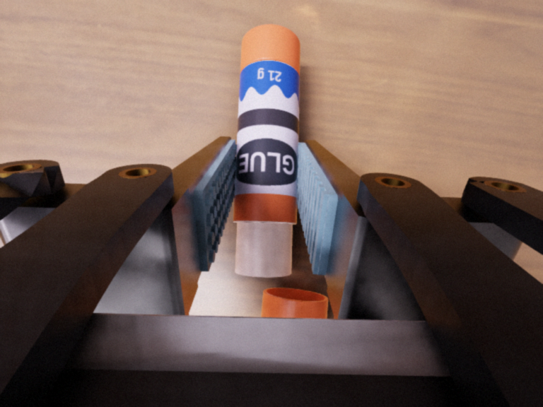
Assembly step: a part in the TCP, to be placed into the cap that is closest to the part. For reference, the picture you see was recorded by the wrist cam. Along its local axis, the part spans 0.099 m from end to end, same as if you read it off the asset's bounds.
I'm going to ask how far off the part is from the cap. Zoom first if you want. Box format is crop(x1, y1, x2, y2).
crop(80, 40, 370, 330)
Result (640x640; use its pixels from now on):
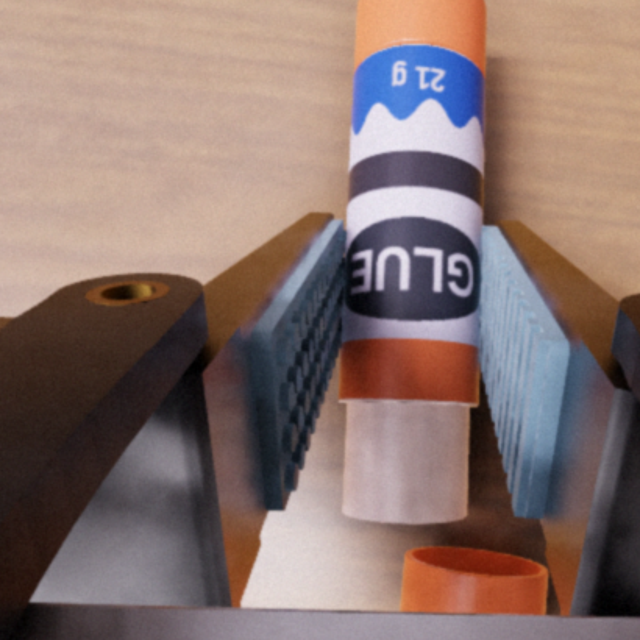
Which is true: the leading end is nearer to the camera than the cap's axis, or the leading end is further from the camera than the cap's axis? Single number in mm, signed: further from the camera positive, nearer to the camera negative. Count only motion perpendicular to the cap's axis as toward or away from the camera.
-1.2
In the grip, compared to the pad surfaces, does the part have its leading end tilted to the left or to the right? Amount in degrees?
0.0 degrees
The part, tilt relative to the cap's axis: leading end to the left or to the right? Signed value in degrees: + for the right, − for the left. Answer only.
3.9
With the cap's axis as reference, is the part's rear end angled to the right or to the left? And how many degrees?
left, 3.9 degrees
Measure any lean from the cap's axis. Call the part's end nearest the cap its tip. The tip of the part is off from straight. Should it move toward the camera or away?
toward
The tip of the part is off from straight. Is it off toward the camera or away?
away
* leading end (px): (404, 512)
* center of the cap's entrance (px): (475, 560)
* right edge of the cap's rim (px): (540, 568)
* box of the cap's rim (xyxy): [413, 547, 541, 576]
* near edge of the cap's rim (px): (479, 574)
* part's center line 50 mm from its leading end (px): (413, 248)
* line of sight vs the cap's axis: 80.1 degrees
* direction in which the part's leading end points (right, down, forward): [-0.03, 0.99, -0.10]
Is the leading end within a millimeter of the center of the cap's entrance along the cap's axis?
no
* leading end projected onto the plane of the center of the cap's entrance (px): (400, 553)
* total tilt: 4.8 degrees
